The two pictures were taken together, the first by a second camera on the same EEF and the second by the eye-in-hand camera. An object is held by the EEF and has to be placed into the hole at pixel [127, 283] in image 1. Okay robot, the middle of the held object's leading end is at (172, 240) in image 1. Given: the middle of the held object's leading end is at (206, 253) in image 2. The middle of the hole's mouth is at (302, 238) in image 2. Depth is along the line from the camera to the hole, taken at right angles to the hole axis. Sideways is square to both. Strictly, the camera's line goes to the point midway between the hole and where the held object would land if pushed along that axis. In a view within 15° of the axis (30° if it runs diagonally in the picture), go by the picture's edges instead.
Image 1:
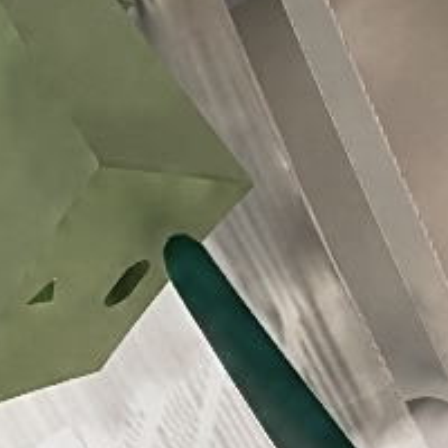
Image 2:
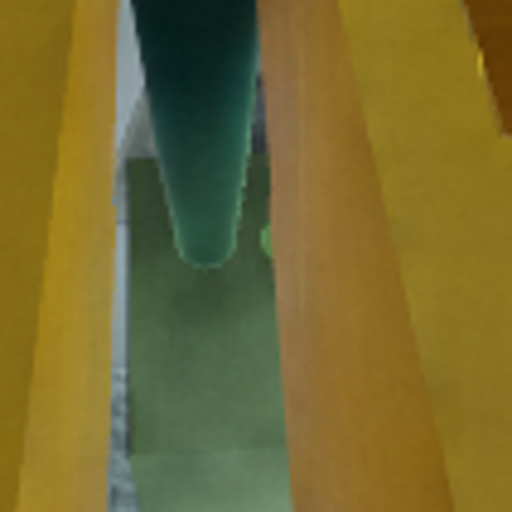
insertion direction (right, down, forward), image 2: [-0.03, 0.57, 0.82]
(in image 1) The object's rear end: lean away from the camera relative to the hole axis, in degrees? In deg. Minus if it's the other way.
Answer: -4
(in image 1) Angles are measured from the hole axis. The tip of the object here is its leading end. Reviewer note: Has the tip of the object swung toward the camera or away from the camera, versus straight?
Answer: The tip has swung 4° away from the camera.
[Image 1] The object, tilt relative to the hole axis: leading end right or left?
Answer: right
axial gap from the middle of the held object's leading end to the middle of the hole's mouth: 2.2 mm
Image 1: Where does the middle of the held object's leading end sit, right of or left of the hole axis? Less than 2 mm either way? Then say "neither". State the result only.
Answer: right
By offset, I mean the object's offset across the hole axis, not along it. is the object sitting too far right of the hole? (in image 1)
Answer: yes
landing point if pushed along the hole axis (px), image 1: (163, 226)
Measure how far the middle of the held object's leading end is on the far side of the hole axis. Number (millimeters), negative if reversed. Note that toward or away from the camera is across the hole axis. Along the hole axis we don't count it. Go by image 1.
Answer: -6.2
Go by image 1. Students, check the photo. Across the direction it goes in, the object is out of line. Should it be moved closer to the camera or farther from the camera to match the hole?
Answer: Farther
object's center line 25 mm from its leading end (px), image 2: (202, 164)
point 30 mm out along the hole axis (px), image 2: (313, 98)
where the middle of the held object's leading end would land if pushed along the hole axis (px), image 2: (207, 261)
